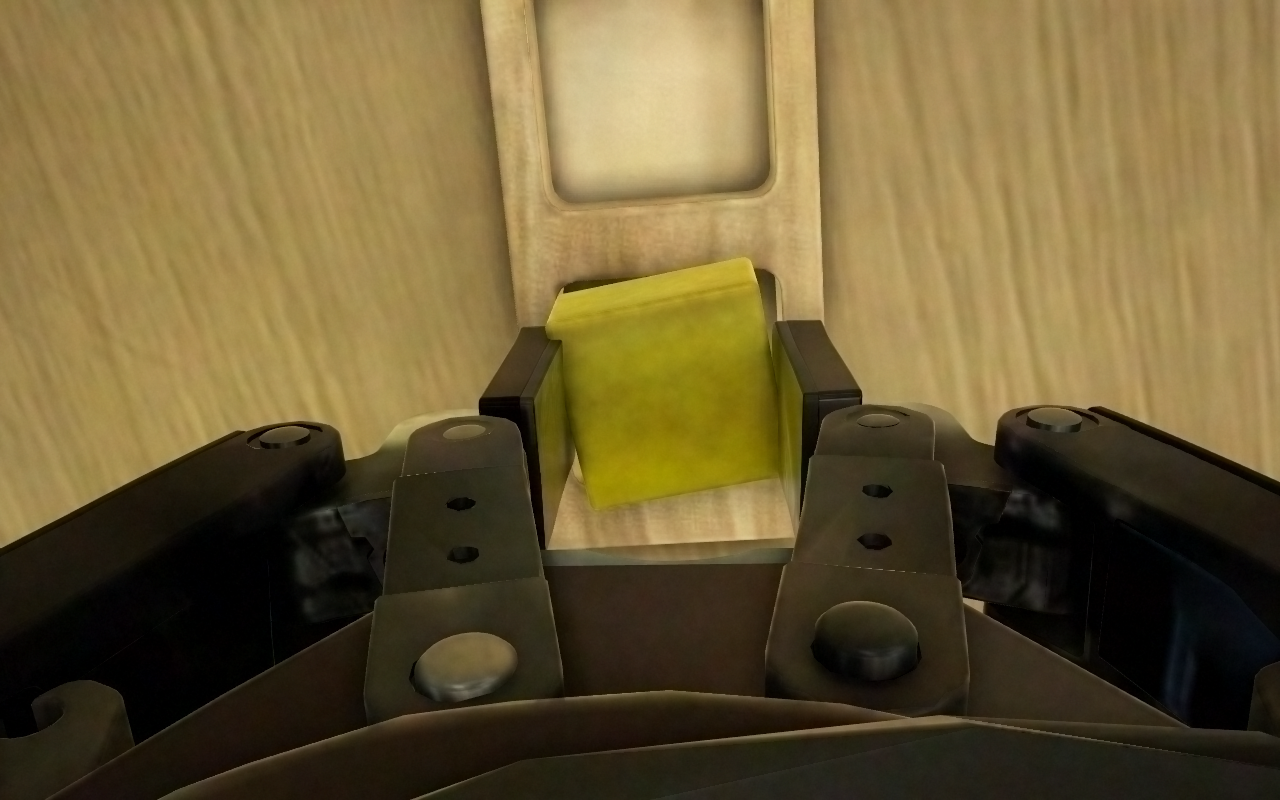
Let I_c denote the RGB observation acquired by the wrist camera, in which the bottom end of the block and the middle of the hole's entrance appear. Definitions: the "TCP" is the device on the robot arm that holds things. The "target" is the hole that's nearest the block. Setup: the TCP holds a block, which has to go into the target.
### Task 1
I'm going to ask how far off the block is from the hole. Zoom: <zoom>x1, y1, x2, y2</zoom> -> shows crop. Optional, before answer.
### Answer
<zoom>250, 0, 840, 590</zoom>
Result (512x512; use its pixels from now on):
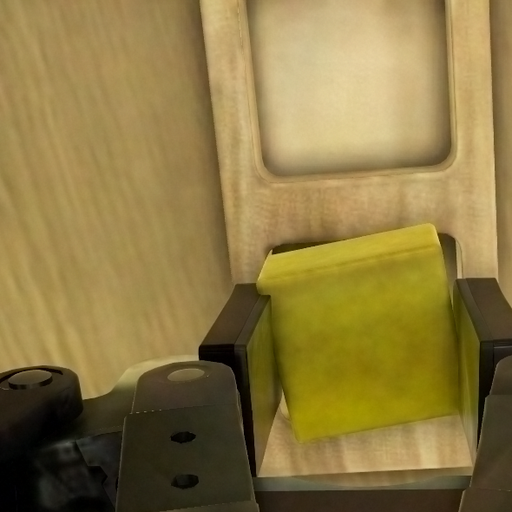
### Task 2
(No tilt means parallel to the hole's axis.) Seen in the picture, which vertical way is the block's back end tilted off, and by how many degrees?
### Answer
Down, 4°
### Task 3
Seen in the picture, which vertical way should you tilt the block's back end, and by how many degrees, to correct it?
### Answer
Up, 4°
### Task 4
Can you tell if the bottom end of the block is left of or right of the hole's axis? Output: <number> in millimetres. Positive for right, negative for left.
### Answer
-1
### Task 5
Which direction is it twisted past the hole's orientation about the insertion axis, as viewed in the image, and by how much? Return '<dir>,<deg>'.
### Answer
counterclockwise,8
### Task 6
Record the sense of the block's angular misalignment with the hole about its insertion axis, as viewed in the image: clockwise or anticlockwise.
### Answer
anticlockwise
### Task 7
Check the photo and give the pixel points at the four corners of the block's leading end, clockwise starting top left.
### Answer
(264, 255), (433, 220), (461, 376), (302, 405)
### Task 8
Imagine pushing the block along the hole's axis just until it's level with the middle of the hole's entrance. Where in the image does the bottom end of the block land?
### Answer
(365, 297)
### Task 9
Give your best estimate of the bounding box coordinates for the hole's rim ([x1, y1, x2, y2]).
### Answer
[263, 231, 469, 424]
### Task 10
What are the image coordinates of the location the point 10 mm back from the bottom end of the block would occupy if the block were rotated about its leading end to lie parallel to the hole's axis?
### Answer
(364, 331)
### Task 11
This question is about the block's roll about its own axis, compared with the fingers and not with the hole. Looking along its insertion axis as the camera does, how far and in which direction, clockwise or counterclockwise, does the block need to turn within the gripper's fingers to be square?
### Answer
It needs to turn 10° clockwise in the fingers.
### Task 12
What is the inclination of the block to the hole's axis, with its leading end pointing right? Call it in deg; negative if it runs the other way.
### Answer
0
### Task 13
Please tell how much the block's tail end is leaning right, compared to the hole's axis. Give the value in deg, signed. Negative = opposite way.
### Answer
0
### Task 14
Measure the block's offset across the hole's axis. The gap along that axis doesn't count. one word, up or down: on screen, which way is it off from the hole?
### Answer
up
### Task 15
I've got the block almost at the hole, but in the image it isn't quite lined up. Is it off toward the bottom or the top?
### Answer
top
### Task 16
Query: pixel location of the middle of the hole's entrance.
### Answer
(368, 331)
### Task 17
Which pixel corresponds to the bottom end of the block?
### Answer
(365, 316)
